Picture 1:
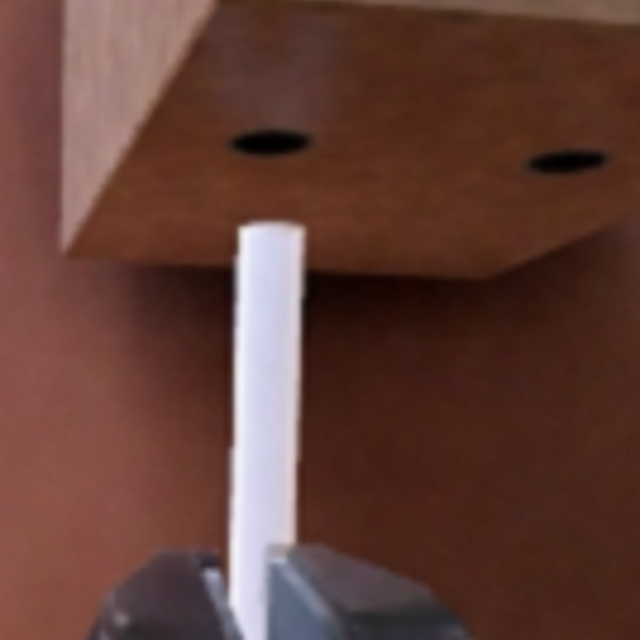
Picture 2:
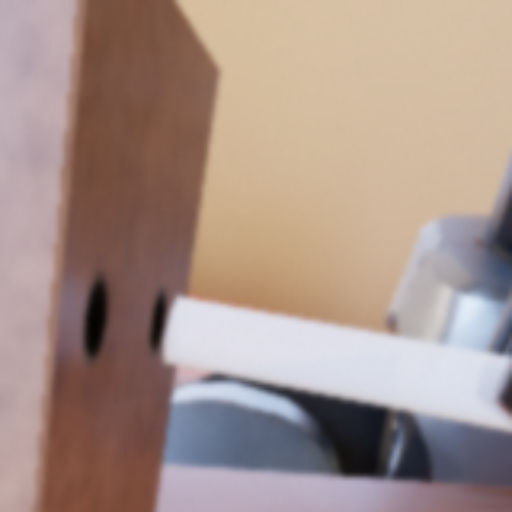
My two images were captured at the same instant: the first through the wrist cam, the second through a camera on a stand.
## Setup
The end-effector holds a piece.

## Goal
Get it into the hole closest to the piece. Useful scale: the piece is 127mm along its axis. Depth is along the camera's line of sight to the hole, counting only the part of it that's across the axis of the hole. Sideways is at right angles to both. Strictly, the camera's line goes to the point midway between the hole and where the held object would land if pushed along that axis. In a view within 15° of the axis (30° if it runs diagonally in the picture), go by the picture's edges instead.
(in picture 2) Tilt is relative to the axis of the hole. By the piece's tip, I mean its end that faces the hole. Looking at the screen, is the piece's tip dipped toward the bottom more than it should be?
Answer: No
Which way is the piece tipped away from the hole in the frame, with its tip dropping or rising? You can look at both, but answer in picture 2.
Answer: rising
